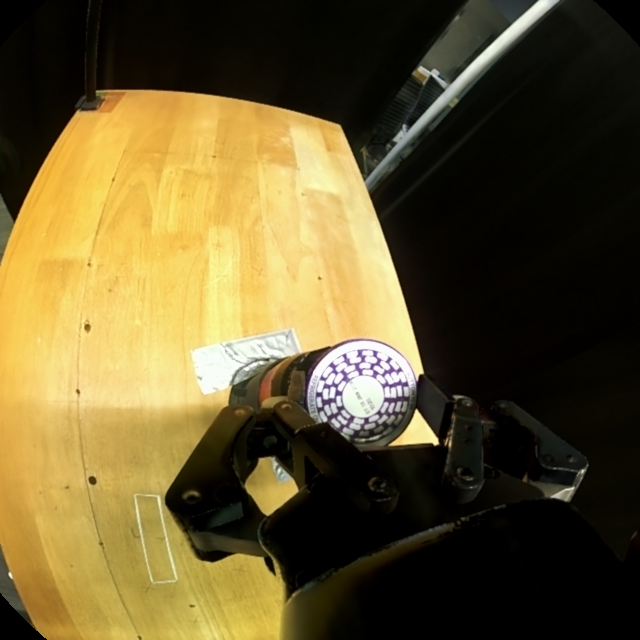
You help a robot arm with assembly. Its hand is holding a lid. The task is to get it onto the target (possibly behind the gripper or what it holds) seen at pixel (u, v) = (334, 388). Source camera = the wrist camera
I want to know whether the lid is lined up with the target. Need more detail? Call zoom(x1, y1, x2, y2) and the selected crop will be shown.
zoom(220, 290, 410, 480)
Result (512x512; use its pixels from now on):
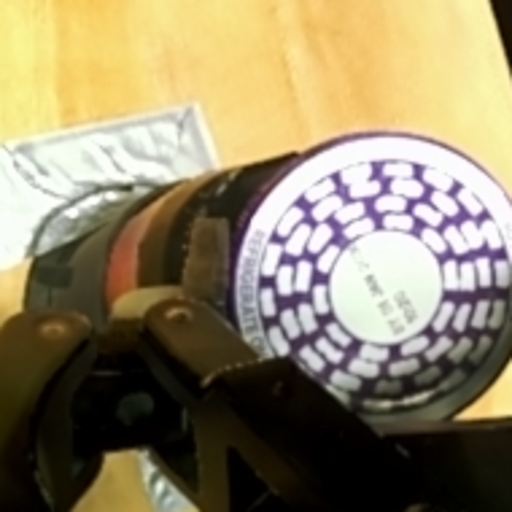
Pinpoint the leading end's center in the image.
(379, 284)
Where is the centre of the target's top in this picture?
(309, 264)
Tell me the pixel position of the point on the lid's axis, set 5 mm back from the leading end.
(384, 286)
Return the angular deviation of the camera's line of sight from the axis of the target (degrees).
30
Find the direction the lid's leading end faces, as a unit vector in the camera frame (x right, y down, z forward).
[-0.06, 0.15, 0.99]
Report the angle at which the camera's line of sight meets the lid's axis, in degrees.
13
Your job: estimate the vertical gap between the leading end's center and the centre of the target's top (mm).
32.4
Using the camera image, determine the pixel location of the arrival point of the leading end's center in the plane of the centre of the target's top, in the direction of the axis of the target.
(309, 301)
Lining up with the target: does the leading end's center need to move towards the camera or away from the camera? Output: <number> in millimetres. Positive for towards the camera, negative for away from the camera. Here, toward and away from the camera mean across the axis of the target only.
-3.2
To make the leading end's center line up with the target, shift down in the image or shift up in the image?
Up
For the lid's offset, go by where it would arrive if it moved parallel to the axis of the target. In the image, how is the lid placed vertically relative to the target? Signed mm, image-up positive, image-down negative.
-9.2 mm
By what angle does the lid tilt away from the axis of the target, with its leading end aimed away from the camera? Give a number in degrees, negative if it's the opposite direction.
25
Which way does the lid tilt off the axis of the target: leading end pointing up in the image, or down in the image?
Up
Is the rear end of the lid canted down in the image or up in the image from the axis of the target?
Down
